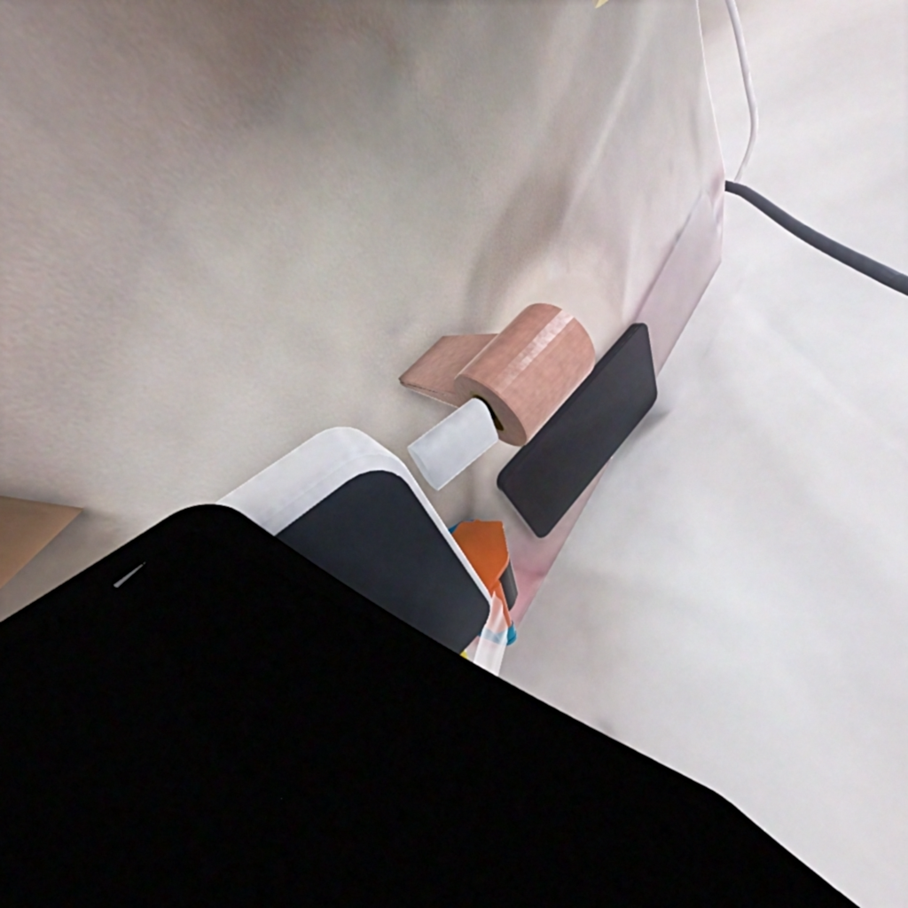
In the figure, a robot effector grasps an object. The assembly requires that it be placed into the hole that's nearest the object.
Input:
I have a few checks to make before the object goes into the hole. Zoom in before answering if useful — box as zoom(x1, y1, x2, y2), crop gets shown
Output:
zoom(290, 350, 540, 600)
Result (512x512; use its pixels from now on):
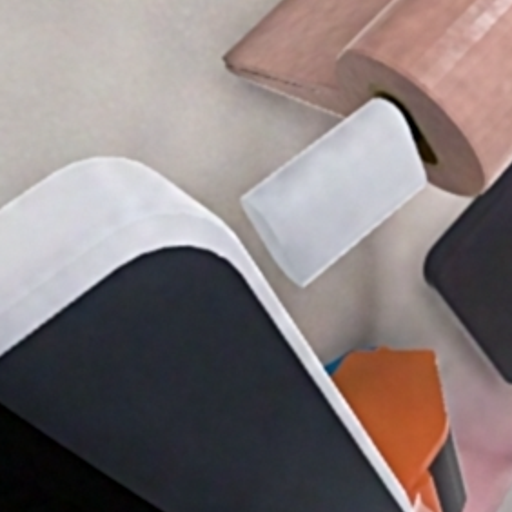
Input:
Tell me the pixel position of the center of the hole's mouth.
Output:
x=406, y=129
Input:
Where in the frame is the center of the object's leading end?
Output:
x=399, y=143
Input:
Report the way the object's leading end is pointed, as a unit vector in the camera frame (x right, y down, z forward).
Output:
[0.74, -0.61, 0.30]
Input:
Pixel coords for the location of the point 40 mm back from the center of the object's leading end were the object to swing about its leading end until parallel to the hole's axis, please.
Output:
x=181, y=373
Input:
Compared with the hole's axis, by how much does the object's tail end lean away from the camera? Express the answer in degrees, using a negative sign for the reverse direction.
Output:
-7
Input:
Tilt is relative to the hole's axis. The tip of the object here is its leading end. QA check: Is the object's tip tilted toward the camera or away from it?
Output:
The tip is tilted 7° away from the camera.
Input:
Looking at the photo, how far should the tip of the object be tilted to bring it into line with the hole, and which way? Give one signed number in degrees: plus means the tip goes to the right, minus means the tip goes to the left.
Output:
-7°
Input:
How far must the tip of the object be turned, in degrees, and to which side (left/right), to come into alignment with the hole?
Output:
7 degrees, left
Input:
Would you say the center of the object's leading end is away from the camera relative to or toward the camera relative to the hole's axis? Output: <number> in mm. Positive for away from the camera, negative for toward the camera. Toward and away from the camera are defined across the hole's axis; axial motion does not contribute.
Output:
-8
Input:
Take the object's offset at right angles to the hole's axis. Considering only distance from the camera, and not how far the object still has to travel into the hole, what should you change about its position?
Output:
Move it farther from the camera
